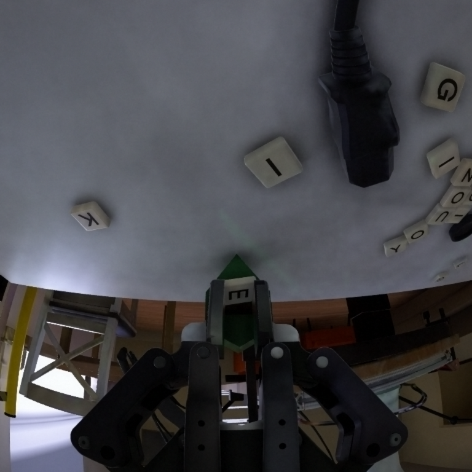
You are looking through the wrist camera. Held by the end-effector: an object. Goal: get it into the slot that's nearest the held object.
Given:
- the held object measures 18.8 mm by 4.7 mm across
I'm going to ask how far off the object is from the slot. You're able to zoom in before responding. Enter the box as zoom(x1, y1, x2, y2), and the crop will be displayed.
zoom(190, 250, 290, 350)
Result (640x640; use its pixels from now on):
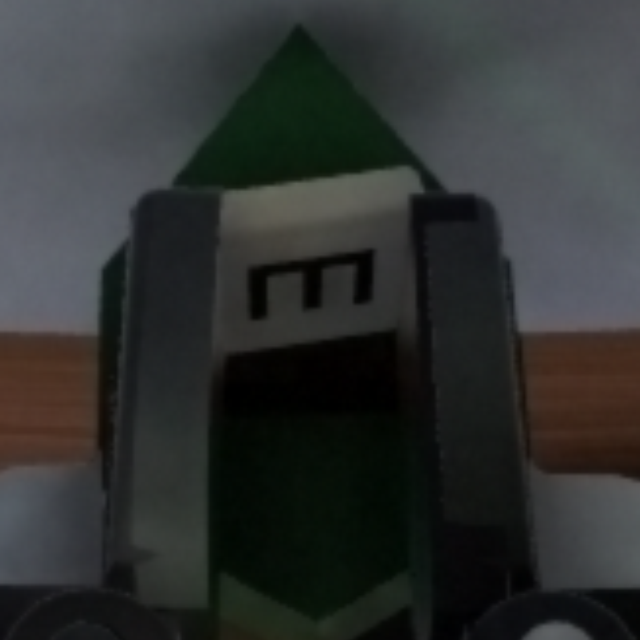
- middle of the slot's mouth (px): (310, 379)
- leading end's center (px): (312, 324)
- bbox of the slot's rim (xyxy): [200, 343, 422, 413]
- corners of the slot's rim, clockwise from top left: (200, 348), (418, 343), (422, 408), (200, 413)
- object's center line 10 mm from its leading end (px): (314, 260)
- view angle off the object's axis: 34°
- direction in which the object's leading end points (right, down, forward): [-0.01, 0.76, 0.66]
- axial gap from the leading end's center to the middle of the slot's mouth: 2.8 mm
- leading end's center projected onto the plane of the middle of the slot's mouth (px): (311, 334)
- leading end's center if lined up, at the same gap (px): (311, 370)
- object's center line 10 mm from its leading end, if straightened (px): (314, 286)
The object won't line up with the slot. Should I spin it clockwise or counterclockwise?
Spin it 9° clockwise.
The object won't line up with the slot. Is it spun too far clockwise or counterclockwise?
It's spun 9° too far counterclockwise.
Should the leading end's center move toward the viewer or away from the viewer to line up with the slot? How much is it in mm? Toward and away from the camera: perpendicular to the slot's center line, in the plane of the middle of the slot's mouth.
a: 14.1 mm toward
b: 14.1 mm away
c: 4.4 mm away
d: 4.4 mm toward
d
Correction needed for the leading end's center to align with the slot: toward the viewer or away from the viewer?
toward
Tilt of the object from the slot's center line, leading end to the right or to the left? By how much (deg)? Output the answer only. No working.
1° right
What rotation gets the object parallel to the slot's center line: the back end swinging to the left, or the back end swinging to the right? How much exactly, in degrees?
1° right
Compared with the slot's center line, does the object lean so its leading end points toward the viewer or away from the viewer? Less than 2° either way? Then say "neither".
toward
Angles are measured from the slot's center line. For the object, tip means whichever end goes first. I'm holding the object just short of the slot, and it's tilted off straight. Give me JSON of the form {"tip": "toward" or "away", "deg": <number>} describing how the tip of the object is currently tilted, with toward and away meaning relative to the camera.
{"tip": "toward", "deg": 14}
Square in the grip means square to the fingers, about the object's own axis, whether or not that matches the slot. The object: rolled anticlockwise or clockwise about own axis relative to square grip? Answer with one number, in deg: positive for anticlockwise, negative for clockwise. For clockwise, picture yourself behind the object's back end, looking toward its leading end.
11
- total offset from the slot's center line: 4.4 mm
